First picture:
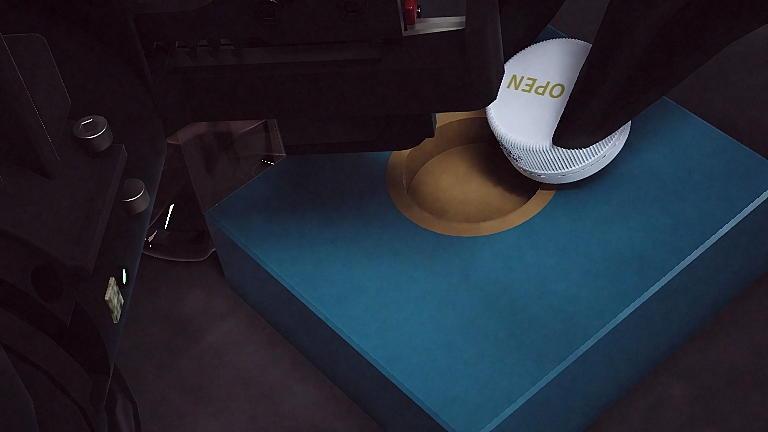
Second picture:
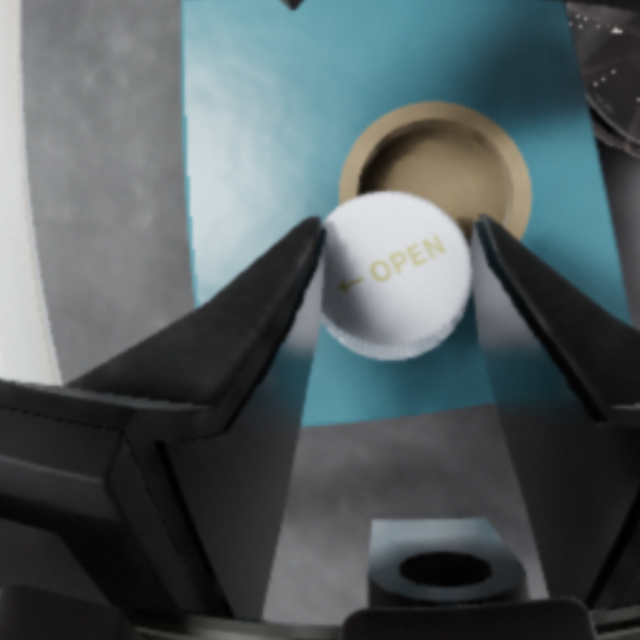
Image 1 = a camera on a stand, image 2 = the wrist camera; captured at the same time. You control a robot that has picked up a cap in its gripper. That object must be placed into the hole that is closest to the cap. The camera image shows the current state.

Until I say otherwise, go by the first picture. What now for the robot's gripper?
Tilt the cap's upper end 14° right and 8° away from the camera, pivoting on its bottom. Shift the cap 22.2 mm left and 2.3 mm toward the camera. Then slide it straight in.
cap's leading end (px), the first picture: [567, 128]
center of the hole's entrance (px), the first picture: [473, 168]
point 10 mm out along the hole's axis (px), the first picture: [469, 138]
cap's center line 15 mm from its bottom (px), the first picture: [548, 91]
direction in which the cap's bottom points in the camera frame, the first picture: [0.38, 0.50, 0.78]
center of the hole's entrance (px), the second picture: [436, 193]
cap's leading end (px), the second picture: [389, 287]
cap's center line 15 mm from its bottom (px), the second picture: [390, 264]
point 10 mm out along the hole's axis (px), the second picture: [439, 187]
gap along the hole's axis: 7.8 mm
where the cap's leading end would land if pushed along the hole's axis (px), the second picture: [389, 286]
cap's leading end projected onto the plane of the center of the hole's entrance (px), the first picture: [568, 151]
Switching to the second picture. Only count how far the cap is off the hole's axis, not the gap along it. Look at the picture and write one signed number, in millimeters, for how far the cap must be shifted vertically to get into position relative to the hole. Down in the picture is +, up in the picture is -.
-20.3 mm
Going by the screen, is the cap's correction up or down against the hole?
The correction is up on the screen.
